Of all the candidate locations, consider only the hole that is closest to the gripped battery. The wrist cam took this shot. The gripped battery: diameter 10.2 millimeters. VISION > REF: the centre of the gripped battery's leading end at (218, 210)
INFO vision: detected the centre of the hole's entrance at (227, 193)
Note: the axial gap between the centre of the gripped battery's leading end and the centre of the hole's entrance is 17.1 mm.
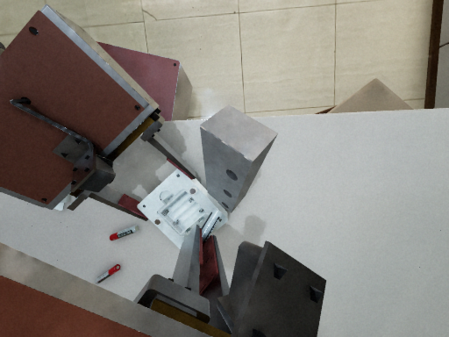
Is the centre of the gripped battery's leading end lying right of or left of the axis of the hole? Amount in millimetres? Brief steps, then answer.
Leading end at (218, 210), hole at (227, 193)
Gap along the axis ≈ 17.1 mm
Pushed straight in, it lands at (229, 197)
Its miss has a component of 3.8 px right
Scale that way ≈ 1.01 px/mm
Offset = 3.8 / 1.01 = 3.8 mm
Answer: right, 3.8 mm
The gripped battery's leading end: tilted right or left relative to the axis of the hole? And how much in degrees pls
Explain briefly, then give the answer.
Leading end at (218, 210)
20 mm back along its center line: (206, 229)
If it were straight, that would be at (203, 227)
The difference has a component of 4.0 px right
At about 1.12 px/mm, that's 4.0 / 1.12 = 3.6 mm
Its rear end leans asin(3.6 / 20) = 10° that way, so its leading end points left
Answer: left, 10 deg
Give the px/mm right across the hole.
1.0
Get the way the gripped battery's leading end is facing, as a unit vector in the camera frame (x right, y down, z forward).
[0.52, -0.80, 0.31]
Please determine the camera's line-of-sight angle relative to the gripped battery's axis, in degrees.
87 deg
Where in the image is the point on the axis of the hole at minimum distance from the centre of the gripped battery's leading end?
(216, 206)
